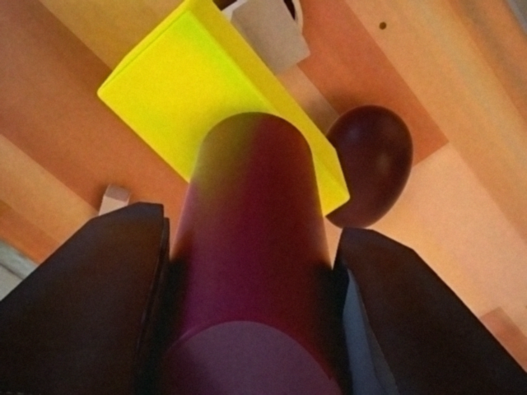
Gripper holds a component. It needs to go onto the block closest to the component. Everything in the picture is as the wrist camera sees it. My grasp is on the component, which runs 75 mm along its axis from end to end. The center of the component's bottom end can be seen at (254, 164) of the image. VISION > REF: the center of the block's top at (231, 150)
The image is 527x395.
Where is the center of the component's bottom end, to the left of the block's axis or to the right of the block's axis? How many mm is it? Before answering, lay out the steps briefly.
Leading end at (254, 164), block at (231, 150)
Gap along the axis ≈ 3.4 mm
Pushed straight on, it lands at (254, 158)
Its miss has a component of 23.8 px to the right
Scale that way ≈ 4.22 px/mm
Offset = 23.8 / 4.22 = 5.6 mm
So: Right, 5.6 mm

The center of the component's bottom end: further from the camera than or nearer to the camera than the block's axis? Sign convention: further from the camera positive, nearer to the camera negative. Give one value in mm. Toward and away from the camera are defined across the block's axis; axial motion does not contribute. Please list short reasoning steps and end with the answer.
Leading end at (254, 164), block at (231, 150)
Gap along the axis ≈ 3.4 mm
Pushed straight on, it lands at (254, 158)
Its miss has a component of 6.5 px further from the camera
Scale that way ≈ 3.79 px/mm
Offset = 6.5 / 3.79 = 1.7 mm
So: +1.7
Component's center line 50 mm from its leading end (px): (247, 323)
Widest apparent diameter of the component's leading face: 116 px
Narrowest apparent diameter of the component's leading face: 102 px
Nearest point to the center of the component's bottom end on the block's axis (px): (230, 157)
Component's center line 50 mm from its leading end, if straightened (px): (254, 322)
